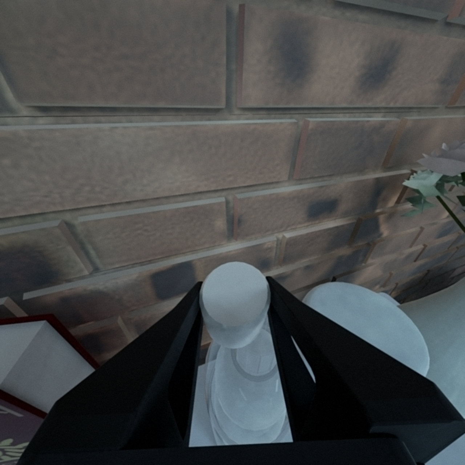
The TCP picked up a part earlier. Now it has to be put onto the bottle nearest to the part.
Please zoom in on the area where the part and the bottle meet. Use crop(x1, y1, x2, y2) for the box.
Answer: crop(170, 230, 360, 420)
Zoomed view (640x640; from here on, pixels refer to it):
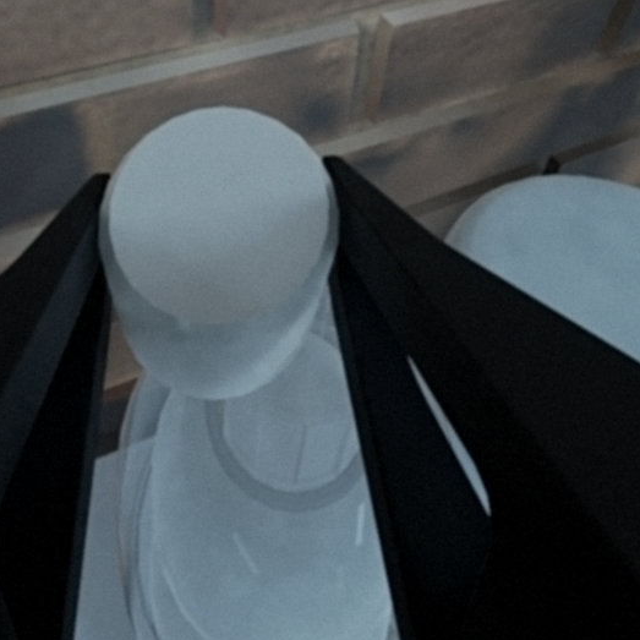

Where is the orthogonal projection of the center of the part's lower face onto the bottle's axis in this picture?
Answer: (307, 289)

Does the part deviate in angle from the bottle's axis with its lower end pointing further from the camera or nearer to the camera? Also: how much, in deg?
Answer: 12° further

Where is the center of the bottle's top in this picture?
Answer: (300, 333)

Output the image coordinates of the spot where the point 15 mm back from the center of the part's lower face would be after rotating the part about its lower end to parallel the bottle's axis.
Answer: (218, 227)

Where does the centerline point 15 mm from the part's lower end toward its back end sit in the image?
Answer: (218, 245)

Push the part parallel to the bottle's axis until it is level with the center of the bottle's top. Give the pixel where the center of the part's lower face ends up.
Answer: (217, 323)

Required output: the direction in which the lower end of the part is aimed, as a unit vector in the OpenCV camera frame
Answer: [0.00, 0.68, 0.73]

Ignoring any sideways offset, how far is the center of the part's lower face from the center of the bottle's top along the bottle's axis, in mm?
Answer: 14.7 mm

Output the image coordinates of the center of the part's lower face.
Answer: (217, 279)
